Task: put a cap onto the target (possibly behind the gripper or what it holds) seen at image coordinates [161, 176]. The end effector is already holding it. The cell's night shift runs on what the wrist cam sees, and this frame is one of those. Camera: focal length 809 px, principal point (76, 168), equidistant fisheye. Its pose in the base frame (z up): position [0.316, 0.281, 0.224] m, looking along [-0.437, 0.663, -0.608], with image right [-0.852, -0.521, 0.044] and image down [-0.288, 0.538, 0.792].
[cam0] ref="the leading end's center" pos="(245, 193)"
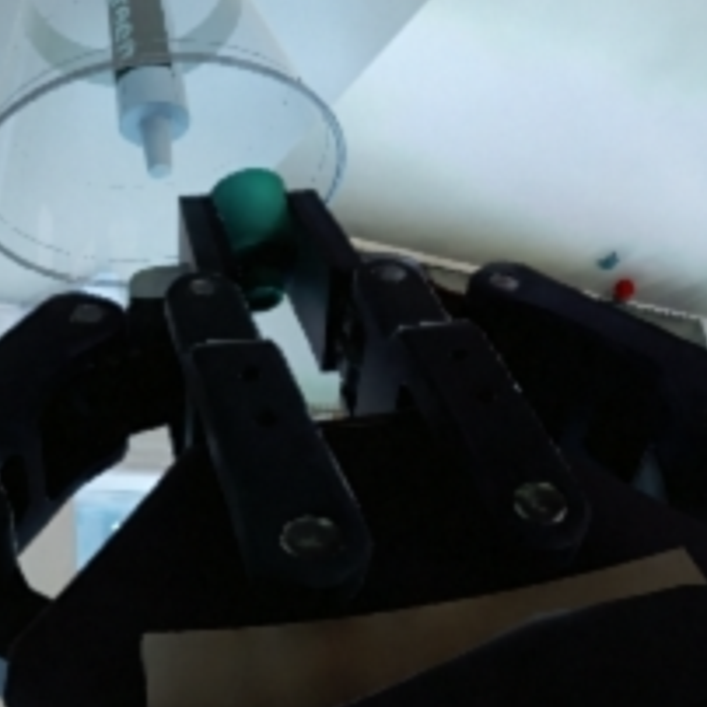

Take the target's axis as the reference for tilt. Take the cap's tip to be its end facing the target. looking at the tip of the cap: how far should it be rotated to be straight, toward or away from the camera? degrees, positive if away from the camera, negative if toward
-5°

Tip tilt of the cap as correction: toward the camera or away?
As correction, the tip should be tilted 5° toward the camera.

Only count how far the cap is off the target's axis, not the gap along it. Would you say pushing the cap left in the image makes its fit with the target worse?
No

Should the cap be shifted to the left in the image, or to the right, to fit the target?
It should be shifted to the left.

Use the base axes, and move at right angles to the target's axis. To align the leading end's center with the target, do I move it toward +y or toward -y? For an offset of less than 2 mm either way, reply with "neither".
+y

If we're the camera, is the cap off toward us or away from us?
toward us

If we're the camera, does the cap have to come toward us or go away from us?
away from us

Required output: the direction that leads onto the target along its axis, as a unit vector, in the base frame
[0.00, 0.00, -1.00]

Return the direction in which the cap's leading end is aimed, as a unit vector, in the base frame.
[-0.10, 0.03, -0.99]

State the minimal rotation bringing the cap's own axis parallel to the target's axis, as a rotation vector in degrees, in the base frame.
[-2, -6, 0]
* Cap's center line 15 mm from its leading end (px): (253, 249)
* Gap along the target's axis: 13.0 mm
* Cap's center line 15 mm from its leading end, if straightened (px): (257, 252)
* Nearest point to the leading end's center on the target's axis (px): (167, 222)
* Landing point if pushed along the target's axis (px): (236, 146)
